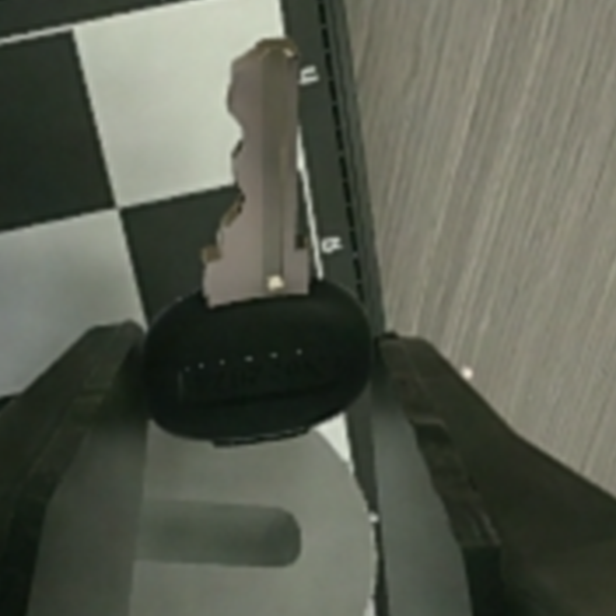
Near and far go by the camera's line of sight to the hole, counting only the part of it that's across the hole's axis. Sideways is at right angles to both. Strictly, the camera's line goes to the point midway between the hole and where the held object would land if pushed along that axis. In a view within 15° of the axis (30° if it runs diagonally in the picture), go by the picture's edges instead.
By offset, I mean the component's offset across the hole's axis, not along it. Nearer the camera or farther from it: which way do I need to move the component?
Nearer the camera.
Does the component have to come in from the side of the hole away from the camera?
Yes
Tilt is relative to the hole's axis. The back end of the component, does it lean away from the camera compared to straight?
No
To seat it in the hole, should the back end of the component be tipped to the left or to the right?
right
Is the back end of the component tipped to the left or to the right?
left
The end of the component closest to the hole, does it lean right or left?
It leans right.
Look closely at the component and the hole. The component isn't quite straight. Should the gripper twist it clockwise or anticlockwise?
clockwise
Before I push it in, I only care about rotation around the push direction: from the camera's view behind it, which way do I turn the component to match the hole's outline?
Clockwise
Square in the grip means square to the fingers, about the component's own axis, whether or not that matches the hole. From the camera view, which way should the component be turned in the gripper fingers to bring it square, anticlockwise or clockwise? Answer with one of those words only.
clockwise
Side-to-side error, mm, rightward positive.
2 mm
